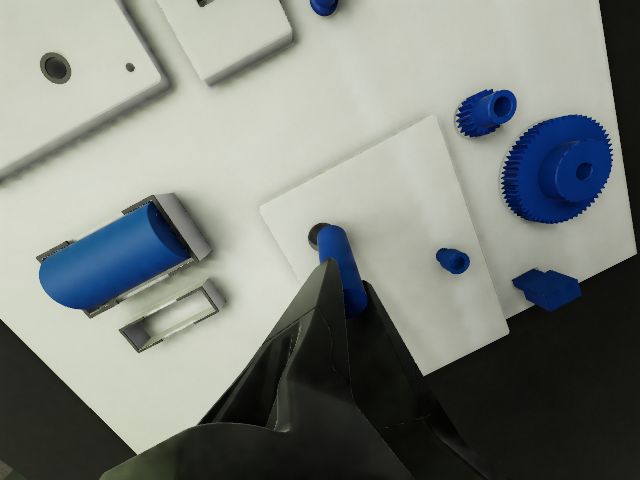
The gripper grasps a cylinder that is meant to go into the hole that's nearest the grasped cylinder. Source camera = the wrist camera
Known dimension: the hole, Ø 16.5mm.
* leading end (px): (331, 238)
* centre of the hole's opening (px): (323, 237)
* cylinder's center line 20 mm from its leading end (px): (336, 259)
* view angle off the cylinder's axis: 31°
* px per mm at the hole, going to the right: 1.8
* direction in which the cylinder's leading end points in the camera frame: [-0.07, -0.50, 0.86]
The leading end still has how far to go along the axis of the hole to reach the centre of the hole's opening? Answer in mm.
Can't tell exactly when looking along the axis: roughly 0 to 15 mm. A side view would settle it.
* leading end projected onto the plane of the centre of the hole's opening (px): (330, 236)
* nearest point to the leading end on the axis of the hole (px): (324, 239)
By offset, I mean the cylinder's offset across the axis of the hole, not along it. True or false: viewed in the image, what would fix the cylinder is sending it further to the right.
False
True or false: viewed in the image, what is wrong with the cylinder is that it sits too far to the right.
True
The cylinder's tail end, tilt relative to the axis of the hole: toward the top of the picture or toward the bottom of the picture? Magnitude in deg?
16° down
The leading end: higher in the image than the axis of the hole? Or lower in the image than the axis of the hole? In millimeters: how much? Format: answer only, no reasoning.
0.8 mm higher
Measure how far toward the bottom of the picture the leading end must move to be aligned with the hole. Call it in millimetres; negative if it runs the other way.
+0.8
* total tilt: 17°
